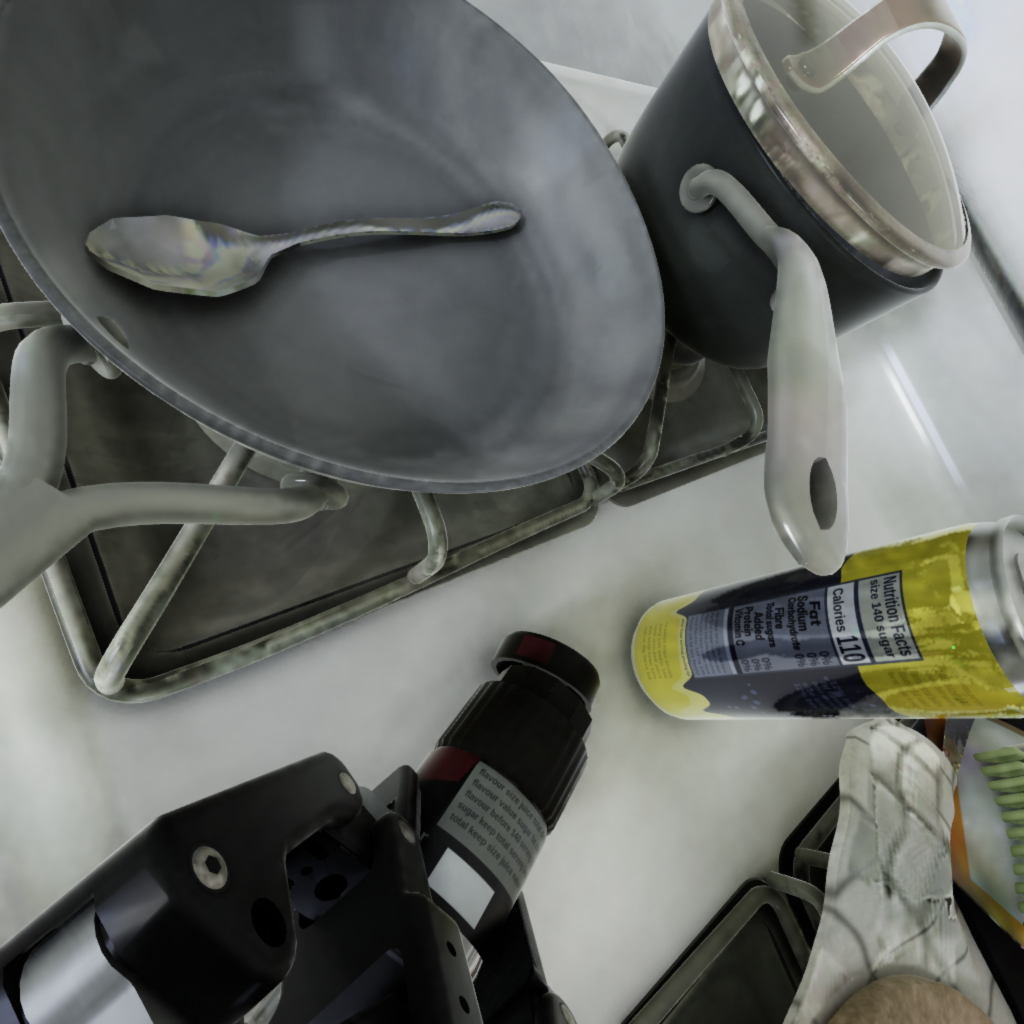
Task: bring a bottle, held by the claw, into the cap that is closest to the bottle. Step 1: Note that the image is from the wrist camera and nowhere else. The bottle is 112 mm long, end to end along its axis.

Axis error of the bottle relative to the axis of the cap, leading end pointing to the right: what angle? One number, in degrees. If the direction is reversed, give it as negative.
+8
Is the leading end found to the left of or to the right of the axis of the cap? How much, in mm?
3.8 mm right
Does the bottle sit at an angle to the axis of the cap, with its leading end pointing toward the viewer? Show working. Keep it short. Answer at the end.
If it were straight, the bottle would be seen about 74° from end-on
It's seen about 62° from end-on
Its rear end leans 74 - 62 = 12° toward the viewer, so its leading end points away from the viewer
So: no
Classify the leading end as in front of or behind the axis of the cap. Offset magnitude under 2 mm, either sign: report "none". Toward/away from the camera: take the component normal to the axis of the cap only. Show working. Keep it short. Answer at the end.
Leading end at [545, 702], cap at [539, 687]
Gap along the axis ≈ 9.9 mm
Pushed straight in, it lands at [556, 676]
Its miss has a component of 16.7 px toward the viewer
Scale that way ≈ 0.87 px/mm
Offset = 16.7 / 0.87 = 19.2 mm
So: in front
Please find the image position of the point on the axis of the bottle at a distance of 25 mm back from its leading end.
[506, 764]
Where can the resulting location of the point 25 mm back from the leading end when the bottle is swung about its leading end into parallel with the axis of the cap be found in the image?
[513, 774]
